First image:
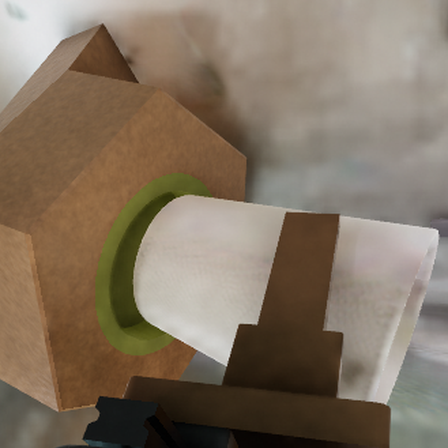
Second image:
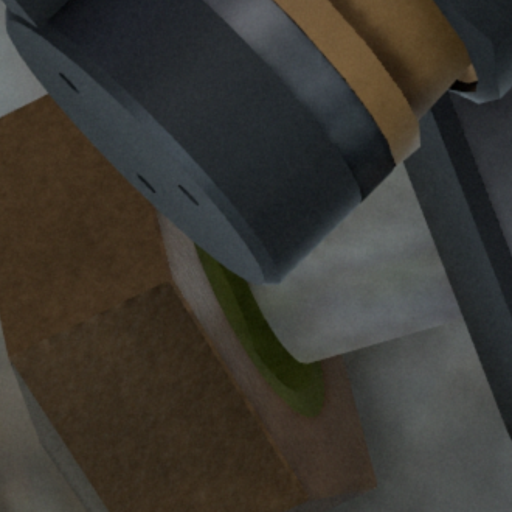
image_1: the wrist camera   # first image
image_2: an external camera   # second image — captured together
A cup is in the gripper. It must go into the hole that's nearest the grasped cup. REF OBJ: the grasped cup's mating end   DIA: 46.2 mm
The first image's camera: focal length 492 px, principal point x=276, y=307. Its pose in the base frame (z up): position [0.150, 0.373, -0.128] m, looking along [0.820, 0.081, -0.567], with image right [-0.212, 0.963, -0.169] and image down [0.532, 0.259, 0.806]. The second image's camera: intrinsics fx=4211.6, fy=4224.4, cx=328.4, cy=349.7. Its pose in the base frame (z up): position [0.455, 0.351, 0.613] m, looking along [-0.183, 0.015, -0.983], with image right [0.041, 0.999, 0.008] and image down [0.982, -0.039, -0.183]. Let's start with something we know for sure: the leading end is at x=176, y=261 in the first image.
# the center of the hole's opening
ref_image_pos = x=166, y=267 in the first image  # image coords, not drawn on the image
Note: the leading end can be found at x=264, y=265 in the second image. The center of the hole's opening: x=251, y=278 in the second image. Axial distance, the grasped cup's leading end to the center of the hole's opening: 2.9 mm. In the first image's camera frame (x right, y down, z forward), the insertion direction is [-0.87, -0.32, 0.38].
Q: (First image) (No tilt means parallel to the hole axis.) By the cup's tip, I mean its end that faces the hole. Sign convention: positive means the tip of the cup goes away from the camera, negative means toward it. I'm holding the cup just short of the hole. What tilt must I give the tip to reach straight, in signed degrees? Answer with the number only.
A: 3
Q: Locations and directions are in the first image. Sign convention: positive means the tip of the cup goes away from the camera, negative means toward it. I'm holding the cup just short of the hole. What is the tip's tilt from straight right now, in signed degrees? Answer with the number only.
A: -3
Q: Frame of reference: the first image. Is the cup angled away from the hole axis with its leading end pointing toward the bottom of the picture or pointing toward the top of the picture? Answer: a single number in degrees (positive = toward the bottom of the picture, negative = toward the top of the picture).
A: 1
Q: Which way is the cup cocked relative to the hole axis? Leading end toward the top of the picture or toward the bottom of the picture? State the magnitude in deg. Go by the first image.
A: Down, 1°
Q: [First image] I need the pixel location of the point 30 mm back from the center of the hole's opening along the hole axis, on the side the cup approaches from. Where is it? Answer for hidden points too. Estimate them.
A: x=243, y=295
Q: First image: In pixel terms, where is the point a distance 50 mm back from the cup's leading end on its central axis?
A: x=317, y=308
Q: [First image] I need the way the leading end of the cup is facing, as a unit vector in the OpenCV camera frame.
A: [-0.89, -0.31, 0.33]
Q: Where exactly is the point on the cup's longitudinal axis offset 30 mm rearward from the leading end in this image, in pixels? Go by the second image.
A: x=397, y=208
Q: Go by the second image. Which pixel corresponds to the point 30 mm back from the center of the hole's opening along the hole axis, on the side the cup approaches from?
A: x=381, y=216
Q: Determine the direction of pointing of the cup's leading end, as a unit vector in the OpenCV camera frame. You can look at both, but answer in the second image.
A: [-0.90, 0.38, 0.21]
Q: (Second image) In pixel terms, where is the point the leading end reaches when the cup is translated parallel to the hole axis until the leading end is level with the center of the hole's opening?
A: x=251, y=271
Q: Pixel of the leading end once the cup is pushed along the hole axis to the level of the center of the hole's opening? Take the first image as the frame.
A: x=169, y=258
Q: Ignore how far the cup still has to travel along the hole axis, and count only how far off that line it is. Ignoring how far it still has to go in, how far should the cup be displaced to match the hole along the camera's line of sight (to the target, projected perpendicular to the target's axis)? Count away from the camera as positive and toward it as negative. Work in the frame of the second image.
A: -2.8 mm
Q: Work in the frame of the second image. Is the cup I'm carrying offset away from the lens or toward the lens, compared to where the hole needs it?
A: It's offset away from the lens.
